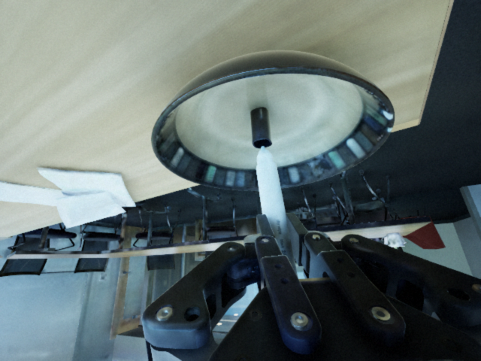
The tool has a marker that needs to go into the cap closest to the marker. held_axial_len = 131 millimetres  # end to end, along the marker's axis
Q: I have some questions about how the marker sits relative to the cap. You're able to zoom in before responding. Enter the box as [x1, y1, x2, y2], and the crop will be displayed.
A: [190, 110, 290, 210]
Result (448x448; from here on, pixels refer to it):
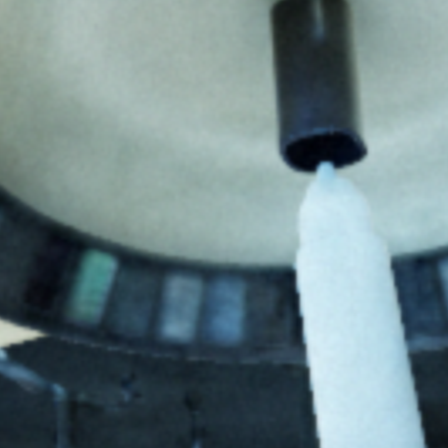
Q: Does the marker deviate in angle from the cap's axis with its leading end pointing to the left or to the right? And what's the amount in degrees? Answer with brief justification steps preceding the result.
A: Leading end at [325, 165]
50 mm back along its center line: [359, 370]
If it were straight, that would be at [345, 392]
The difference has a component of 15.2 px to the right
At about 5.31 px/mm, that's 15.2 / 5.31 = 2.9 mm
Its rear end leans asin(2.9 / 50) = 3° that way, so its leading end points to the left
So: left, 3°
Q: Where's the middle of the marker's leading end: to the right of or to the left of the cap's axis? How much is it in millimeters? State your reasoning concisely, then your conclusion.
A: Leading end at [325, 165], cap at [322, 151]
Gap along the axis ≈ 2.5 mm
Pushed straight in, it lands at [324, 155]
Its miss has a component of 1.1 px to the right
Scale that way ≈ 4.74 px/mm
Offset = 1.1 / 4.74 = 0.2 mm
So: right, 0.2 mm
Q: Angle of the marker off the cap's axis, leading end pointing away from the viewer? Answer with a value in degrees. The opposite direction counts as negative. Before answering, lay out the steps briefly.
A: If it were straight, the marker would be seen about 62° from end-on
It's seen about 49° from end-on
Its rear end leans 62 - 49 = 13° toward the viewer, so its leading end points away from the viewer
So: 13
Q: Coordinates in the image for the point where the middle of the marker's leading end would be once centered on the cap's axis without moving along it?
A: [323, 162]
